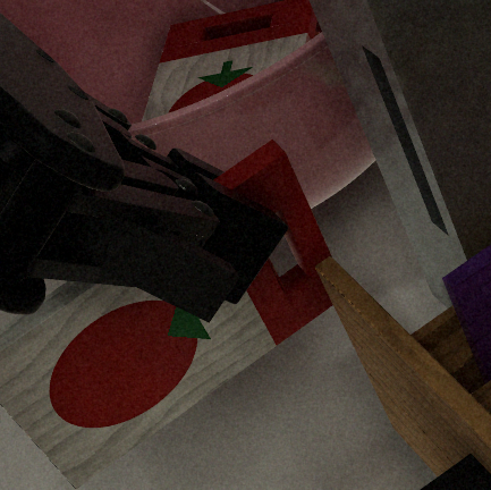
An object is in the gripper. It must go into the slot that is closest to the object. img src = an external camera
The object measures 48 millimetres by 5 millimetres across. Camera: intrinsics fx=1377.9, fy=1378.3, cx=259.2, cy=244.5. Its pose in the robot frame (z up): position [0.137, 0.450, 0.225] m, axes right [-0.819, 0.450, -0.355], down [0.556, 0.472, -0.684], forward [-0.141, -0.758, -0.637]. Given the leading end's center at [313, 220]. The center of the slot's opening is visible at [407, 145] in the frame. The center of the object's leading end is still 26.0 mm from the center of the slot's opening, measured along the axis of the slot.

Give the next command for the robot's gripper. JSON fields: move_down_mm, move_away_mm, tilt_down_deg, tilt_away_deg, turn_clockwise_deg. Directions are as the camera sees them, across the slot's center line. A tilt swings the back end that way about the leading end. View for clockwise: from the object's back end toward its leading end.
{"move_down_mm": -2.0, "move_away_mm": 4.5, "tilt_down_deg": -1, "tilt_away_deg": -1, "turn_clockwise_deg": -10}
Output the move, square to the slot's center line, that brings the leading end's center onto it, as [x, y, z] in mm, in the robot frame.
[0.0, -4.7, -1.4]
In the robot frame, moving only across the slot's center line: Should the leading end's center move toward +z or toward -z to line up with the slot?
-z
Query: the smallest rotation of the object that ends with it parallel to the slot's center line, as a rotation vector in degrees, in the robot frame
[0, -1, 0]
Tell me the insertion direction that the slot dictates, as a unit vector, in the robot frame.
[-1.00, 0.00, 0.00]
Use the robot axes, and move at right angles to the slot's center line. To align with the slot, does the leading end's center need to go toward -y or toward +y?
-y
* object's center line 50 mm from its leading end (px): [107, 366]
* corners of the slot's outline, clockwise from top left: [361, 44], [379, 57], [449, 236], [431, 221]
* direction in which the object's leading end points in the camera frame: [0.81, -0.57, 0.12]
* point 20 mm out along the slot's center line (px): [328, 198]
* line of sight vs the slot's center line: 74.6°
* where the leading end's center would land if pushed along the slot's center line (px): [417, 149]
